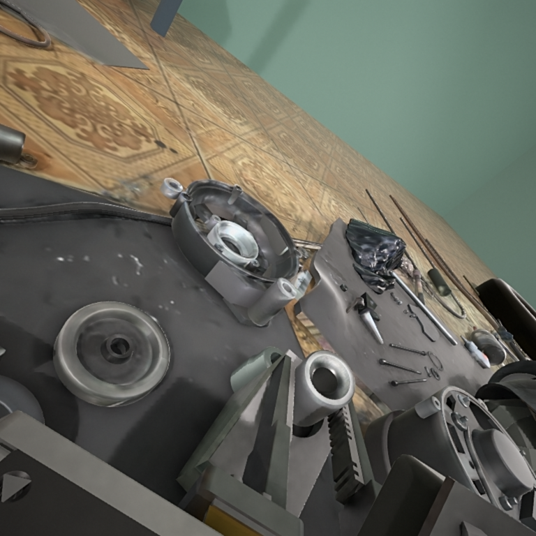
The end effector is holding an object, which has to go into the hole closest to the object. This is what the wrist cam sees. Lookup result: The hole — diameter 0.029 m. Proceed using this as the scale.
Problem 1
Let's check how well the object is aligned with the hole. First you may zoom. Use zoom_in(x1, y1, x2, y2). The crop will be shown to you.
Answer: zoom_in(210, 330, 350, 470)
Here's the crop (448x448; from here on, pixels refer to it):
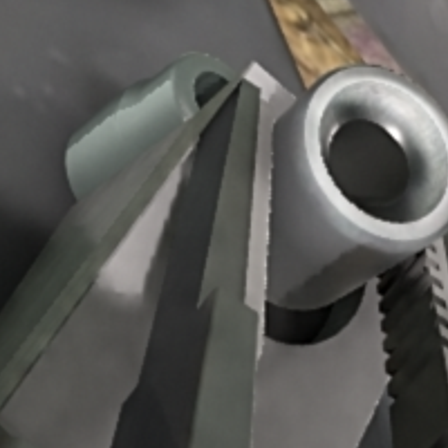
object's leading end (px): [291, 222]
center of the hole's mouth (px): [290, 248]
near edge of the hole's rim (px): [220, 289]
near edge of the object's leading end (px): [227, 259]
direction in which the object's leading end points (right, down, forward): [-0.31, 0.60, 0.74]
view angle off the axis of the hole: 30°
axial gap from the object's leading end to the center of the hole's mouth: 1.4 mm
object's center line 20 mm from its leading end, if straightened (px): [348, 188]
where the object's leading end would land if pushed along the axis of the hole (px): [287, 224]
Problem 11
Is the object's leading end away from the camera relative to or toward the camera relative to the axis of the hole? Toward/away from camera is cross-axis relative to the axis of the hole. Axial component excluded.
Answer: away
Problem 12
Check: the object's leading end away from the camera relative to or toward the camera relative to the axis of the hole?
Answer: away
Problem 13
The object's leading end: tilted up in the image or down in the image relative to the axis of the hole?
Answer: down
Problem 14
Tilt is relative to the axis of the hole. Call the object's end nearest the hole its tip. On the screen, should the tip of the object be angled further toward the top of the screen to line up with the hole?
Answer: Yes
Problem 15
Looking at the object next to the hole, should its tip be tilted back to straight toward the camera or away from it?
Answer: Its tip should be tilted back toward the camera.
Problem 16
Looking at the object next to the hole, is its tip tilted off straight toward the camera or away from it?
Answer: Its tip is tilted off away from the camera.
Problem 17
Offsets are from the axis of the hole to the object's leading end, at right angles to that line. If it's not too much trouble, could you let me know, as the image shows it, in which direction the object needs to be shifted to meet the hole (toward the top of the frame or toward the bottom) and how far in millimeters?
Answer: Toward the bottom of the frame, 3.4 mm
